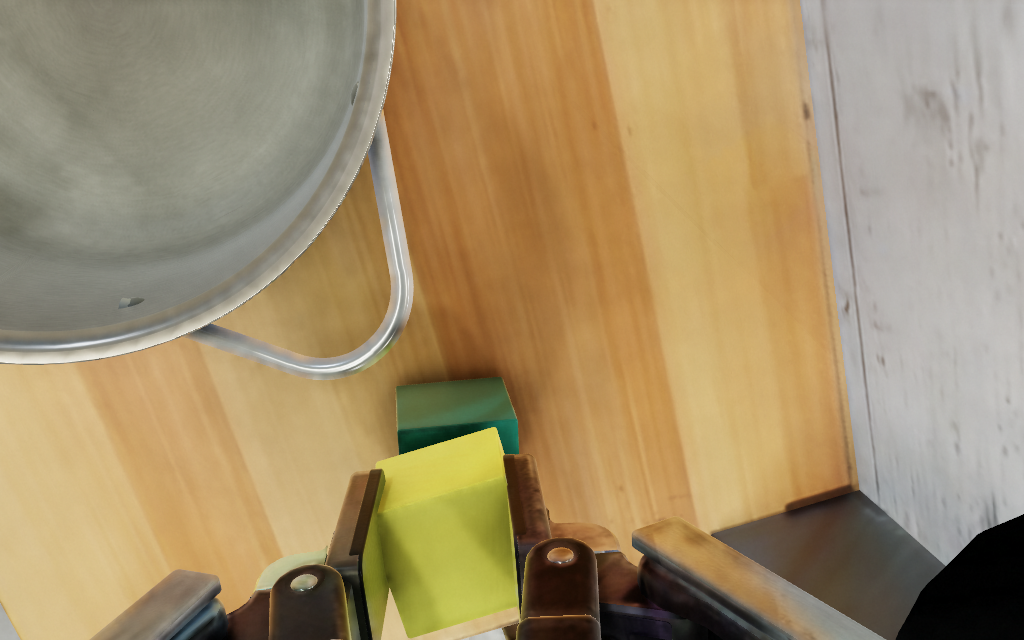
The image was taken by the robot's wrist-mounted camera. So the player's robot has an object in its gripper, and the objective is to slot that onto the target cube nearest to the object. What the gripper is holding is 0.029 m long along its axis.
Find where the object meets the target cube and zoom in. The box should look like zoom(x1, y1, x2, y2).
zoom(310, 350, 600, 640)
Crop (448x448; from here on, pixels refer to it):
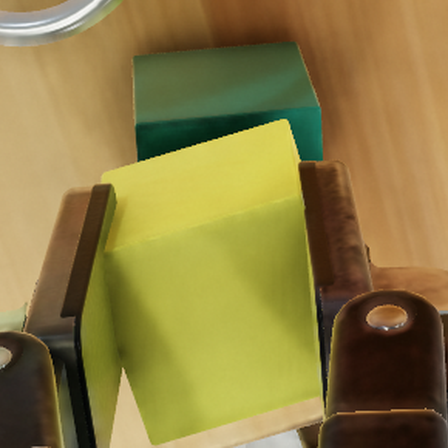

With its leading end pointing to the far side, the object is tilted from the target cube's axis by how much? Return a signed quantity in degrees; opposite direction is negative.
+5.6

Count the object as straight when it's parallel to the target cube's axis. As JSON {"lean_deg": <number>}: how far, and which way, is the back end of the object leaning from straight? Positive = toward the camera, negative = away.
{"lean_deg": 5.6}

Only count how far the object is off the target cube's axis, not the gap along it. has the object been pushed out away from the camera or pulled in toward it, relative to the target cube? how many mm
pulled in toward the camera, 1 mm

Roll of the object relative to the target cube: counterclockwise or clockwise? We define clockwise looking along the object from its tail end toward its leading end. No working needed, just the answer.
counterclockwise

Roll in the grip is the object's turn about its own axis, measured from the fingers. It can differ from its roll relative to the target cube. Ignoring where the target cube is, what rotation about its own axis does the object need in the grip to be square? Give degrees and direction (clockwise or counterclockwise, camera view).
11.1° clockwise

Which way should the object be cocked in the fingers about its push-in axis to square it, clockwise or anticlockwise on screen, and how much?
clockwise, 11.1°

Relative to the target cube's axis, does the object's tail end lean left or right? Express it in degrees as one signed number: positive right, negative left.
-3.0

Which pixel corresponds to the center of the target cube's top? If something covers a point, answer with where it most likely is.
[234, 199]

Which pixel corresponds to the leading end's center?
[222, 229]

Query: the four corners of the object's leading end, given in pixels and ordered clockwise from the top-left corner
[100, 171], [287, 116], [338, 284], [159, 338]

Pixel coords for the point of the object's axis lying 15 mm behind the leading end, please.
[223, 274]

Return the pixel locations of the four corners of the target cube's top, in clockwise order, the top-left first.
[133, 124], [322, 106], [328, 270], [147, 290]

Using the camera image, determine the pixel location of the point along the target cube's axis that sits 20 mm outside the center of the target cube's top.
[246, 265]

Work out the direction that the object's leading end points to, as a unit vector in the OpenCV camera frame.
[-0.08, -0.22, 0.97]

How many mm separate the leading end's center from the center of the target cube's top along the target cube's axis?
10 mm

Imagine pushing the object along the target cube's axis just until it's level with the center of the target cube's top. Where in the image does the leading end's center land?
[217, 197]
